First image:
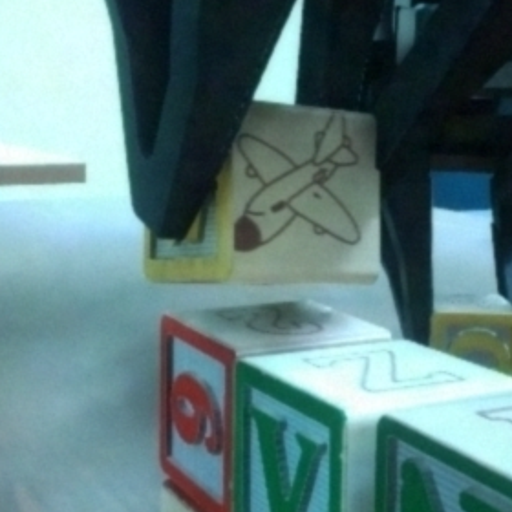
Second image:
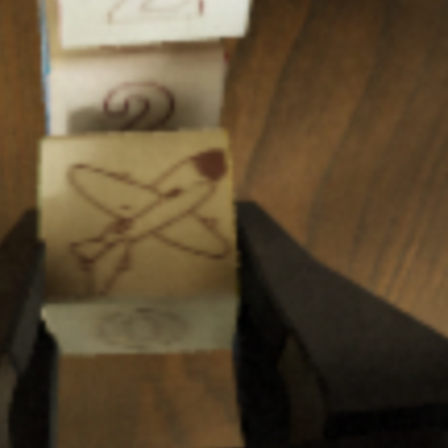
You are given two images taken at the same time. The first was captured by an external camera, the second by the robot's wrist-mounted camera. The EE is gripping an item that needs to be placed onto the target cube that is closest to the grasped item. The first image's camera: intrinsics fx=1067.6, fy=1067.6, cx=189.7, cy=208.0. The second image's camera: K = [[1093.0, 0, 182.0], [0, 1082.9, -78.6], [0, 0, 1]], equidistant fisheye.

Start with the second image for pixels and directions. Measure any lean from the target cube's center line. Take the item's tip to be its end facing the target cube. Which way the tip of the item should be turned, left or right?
It should be turned to the left.

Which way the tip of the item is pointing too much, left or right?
It points too much to the right.

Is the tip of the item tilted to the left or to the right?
The tip is tilted to the right.

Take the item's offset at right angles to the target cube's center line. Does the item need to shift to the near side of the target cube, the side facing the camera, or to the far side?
near

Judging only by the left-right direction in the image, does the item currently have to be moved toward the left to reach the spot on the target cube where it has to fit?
No

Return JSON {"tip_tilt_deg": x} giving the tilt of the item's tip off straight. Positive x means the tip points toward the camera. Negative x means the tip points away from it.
{"tip_tilt_deg": 9.7}

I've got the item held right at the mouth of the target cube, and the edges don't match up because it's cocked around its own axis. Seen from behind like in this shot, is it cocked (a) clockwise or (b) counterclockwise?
b
